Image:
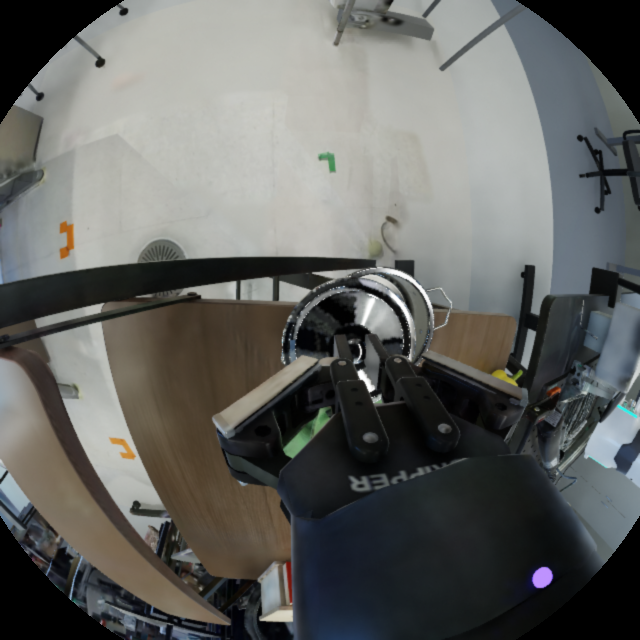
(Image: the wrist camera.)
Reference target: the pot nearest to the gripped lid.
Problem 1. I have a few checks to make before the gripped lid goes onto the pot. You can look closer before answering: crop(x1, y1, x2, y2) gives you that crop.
crop(140, 170, 490, 520)
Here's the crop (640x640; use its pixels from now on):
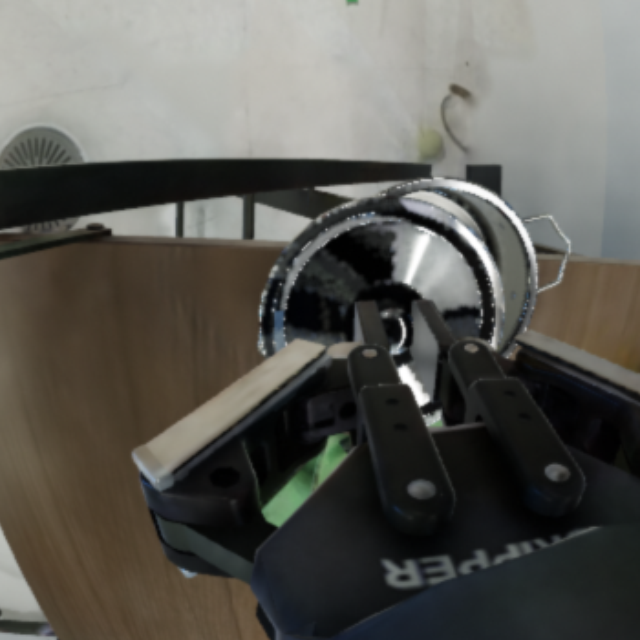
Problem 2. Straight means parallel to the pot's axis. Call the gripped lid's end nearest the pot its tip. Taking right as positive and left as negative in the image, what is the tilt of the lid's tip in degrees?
3°
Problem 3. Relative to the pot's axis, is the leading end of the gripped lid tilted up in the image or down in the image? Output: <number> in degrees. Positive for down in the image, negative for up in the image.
6
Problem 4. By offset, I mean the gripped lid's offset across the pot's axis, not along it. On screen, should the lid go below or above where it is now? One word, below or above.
above
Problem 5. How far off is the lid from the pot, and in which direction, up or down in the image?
7 mm down
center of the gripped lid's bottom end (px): [386, 323]
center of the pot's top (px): [436, 299]
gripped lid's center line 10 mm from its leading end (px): [392, 331]
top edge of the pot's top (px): [442, 175]
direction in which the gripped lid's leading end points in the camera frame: [-0.09, -0.18, 0.98]
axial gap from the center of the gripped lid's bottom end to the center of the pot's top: 5 mm
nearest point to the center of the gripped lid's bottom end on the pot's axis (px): [440, 303]
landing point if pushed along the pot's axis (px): [383, 318]
